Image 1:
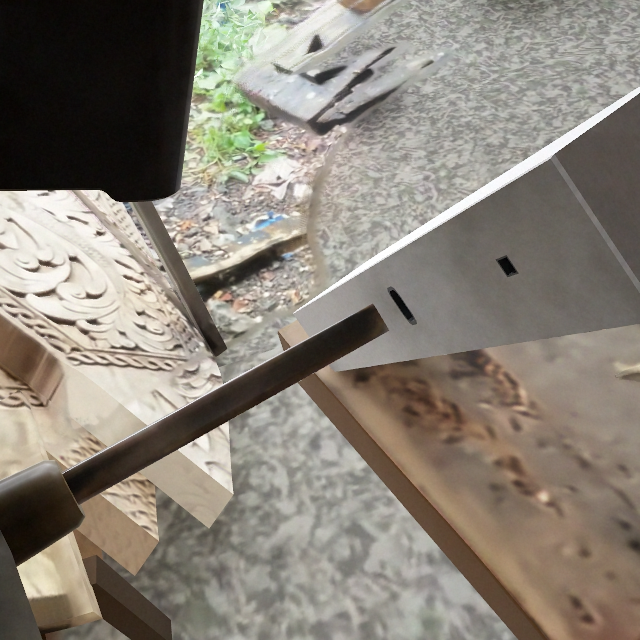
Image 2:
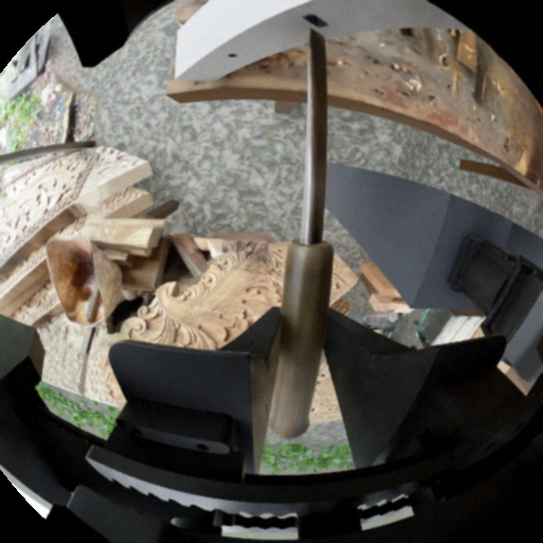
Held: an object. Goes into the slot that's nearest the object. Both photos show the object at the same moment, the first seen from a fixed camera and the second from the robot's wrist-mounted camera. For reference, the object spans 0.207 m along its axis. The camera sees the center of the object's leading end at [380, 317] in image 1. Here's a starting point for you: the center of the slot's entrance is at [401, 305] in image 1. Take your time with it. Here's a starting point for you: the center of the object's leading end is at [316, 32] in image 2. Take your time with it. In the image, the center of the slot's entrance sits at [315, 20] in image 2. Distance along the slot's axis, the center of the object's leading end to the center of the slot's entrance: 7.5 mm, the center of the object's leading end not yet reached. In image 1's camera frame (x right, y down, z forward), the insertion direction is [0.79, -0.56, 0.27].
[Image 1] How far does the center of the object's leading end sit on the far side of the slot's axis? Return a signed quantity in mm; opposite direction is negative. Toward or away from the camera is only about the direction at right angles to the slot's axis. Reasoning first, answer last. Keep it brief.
Image 1: leading end at [380, 317], slot at [401, 305]
Image 2: leading end at [316, 32], slot at [315, 20]
Let g be the gap along the axis, d the offset away from image 1's camera, and s the offset downward in image 1
s ≈ -1.0 mm
In image 1 it looks 6.5 mm out along the axis: 0.93 g + 0.37 d = 6.5
In image 2 it looks 0.3 mm across the axis (right is positive): -0.75 d + 0.66 s = 0.3
Solving: g = 7.5 mm, d = -1.3 mm
Answer: -1.3
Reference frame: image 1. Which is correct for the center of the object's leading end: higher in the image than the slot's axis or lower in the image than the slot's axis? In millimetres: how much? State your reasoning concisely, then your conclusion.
Leading end at [380, 317], slot at [401, 305]
Gap along the axis ≈ 7.5 mm
Pushed straight in, it lands at [401, 302]
Its miss has a component of 3.4 px up in the image
Scale that way ≈ 3.56 px/mm
Offset = 3.4 / 3.56 = 1.0 mm
Answer: higher, 1.0 mm
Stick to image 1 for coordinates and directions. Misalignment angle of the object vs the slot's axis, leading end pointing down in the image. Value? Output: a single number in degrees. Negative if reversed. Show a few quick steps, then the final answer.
Leading end at [380, 317]
50 mm back along its center line: [222, 404]
If it were straight, that would be at [233, 425]
The difference has a component of 22.7 px up in the image
At about 3.93 px/mm, that's 22.7 / 3.93 = 5.8 mm
Its tail end leans asin(5.8 / 50) = 7° that way, so its leading end points down in the image
Answer: 7
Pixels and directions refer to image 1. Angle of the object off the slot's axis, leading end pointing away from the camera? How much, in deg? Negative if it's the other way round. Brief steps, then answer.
If it were straight, the object would be seen about 70° from end-on
It's seen about 65° from end-on
Its tail end leans 70 - 65 = 5° closer to the camera, so its leading end points farther from the camera
Answer: 5
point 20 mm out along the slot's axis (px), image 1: [346, 346]
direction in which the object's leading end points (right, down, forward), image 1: [0.83, -0.44, 0.35]
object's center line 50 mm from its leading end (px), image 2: [316, 137]
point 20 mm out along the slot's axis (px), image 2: [316, 57]
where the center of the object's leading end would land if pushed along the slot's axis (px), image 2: [316, 19]
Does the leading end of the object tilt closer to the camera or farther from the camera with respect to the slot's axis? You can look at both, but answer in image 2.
farther
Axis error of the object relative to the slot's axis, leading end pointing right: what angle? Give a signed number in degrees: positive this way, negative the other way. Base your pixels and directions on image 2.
0
